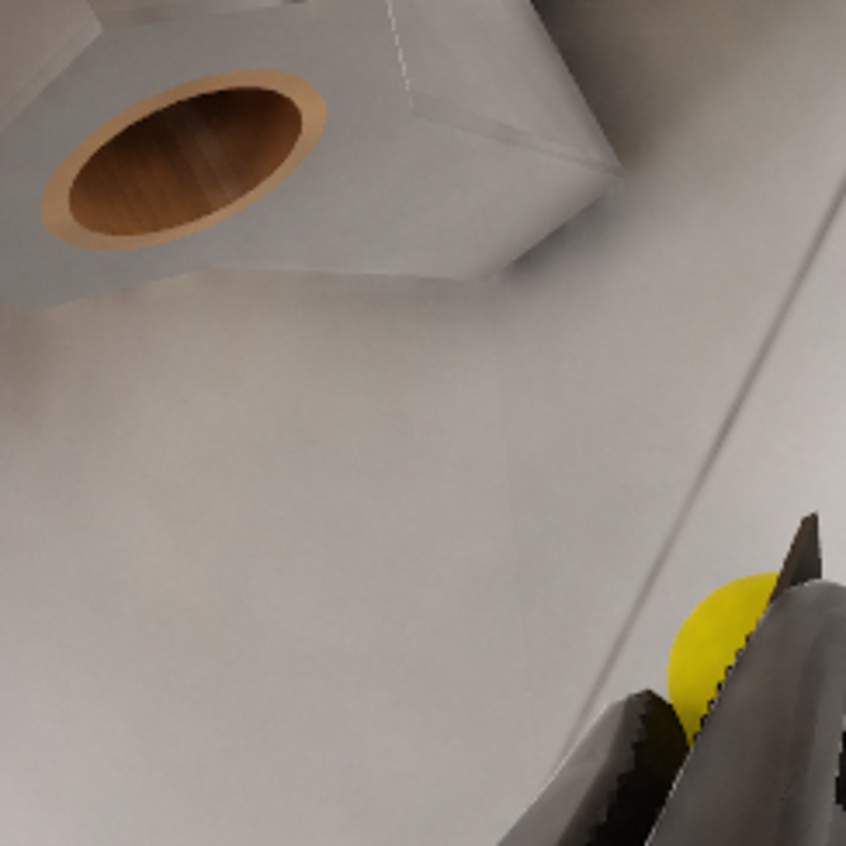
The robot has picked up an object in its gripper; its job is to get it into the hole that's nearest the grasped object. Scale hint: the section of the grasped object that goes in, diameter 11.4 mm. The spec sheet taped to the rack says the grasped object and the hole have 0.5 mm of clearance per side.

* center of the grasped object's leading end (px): (732, 581)
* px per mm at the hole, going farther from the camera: 9.7
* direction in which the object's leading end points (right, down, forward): [-0.39, -0.92, 0.03]
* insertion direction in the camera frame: [-0.48, -0.88, 0.01]
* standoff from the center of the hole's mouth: 31.0 mm
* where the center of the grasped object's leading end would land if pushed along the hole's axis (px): (426, 27)
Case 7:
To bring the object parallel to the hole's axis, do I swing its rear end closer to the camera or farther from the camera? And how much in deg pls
farther, 1°
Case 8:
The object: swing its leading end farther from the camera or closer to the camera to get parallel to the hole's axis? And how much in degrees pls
closer, 1°
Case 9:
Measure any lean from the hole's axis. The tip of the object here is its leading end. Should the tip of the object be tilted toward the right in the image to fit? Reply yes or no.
no
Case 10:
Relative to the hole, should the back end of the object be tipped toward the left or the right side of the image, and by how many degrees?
Toward the right side, 6 degrees
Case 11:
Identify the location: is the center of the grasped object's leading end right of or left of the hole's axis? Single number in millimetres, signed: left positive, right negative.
-13.5
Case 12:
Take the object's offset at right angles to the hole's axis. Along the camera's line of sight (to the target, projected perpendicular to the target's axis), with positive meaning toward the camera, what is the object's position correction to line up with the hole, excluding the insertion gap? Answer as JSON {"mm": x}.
{"mm": -1.1}
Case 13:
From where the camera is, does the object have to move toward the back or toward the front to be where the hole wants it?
back
